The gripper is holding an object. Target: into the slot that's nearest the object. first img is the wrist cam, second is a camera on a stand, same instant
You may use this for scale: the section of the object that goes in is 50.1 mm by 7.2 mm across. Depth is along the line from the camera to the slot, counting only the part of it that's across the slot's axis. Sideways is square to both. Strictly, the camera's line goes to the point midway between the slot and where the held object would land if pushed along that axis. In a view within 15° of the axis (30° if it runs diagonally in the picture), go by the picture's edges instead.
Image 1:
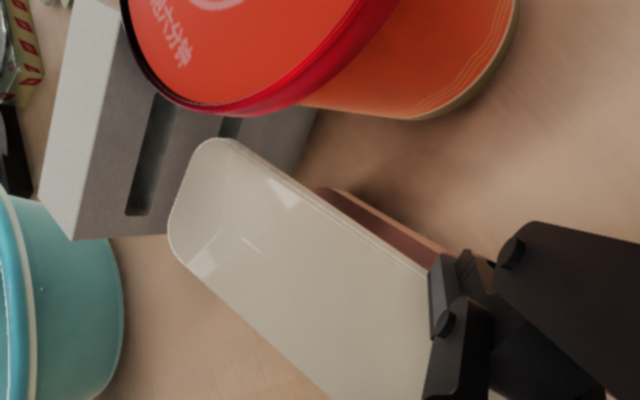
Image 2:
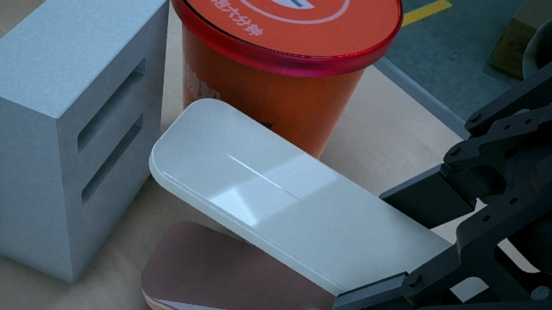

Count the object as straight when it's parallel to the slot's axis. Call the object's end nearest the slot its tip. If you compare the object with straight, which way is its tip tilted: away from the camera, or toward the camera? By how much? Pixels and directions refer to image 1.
Toward the camera, 11 degrees
